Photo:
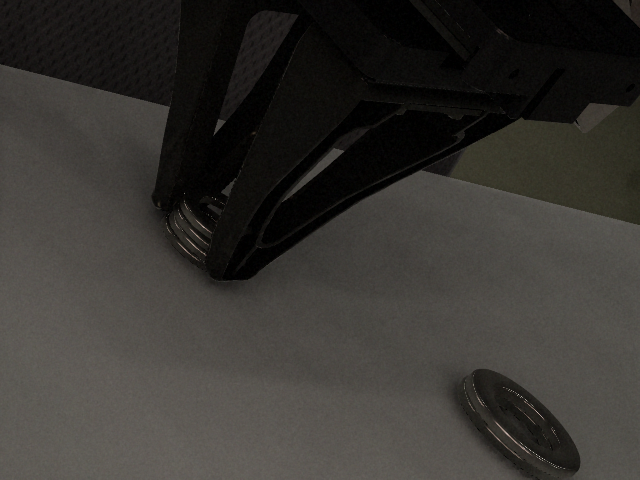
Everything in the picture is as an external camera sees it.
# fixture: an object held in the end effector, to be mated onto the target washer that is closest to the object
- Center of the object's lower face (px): (216, 219)
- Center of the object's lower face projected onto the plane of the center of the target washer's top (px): (210, 226)
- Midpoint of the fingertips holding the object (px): (197, 241)
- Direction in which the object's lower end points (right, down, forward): [-0.54, 0.72, 0.44]
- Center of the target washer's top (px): (212, 226)
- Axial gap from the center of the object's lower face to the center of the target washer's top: 2.0 mm
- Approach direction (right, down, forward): [-0.62, 0.72, 0.31]
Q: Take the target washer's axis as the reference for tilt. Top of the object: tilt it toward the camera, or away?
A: Away
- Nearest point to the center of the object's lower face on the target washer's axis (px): (217, 220)
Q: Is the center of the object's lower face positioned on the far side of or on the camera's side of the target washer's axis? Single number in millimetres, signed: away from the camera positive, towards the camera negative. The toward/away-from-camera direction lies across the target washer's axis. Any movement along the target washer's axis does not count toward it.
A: -0.4
